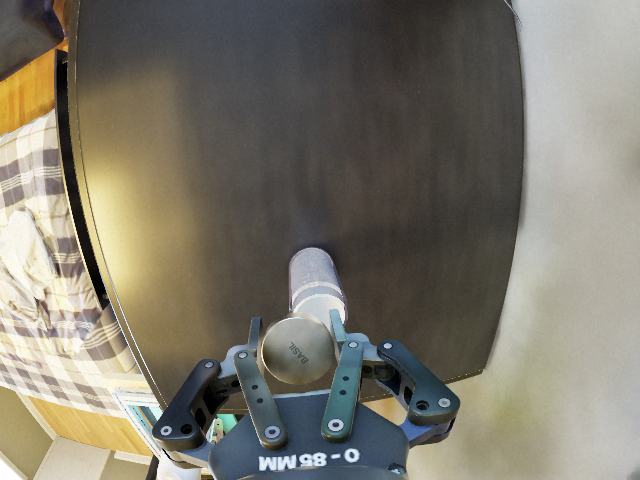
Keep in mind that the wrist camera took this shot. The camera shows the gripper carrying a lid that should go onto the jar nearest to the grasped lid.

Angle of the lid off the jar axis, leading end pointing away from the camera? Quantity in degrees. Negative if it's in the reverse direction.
20

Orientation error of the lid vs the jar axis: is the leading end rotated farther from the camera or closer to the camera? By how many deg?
20° farther

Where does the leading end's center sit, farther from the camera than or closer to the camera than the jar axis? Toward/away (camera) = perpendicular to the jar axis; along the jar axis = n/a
farther

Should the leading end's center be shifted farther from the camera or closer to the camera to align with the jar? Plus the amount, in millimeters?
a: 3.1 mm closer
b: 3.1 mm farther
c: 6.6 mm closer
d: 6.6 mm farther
a

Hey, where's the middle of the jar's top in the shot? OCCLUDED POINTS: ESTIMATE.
(318, 308)

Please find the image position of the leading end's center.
(297, 345)

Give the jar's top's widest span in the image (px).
57

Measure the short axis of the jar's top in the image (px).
47

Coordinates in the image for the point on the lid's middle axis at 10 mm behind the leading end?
(297, 350)

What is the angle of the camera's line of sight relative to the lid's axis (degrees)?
19

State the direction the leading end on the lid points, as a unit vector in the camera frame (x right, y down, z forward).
[-0.07, 0.01, 1.00]

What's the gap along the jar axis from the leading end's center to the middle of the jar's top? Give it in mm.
35.9 mm

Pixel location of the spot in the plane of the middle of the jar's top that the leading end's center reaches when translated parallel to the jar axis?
(295, 314)

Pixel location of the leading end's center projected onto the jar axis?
(324, 338)
